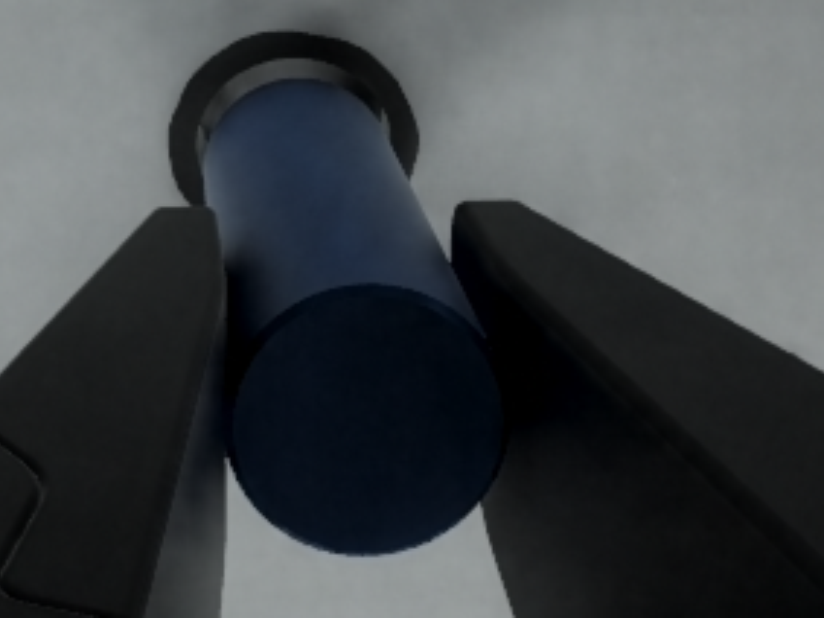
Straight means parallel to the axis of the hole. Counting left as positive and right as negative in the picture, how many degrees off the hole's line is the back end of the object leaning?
-3.1°
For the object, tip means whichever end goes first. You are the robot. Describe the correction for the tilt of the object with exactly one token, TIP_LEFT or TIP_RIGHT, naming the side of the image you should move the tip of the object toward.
TIP_RIGHT
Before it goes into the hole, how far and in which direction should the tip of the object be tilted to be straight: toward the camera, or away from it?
13.0° toward the camera
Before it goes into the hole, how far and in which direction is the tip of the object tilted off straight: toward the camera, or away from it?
13.0° away from the camera
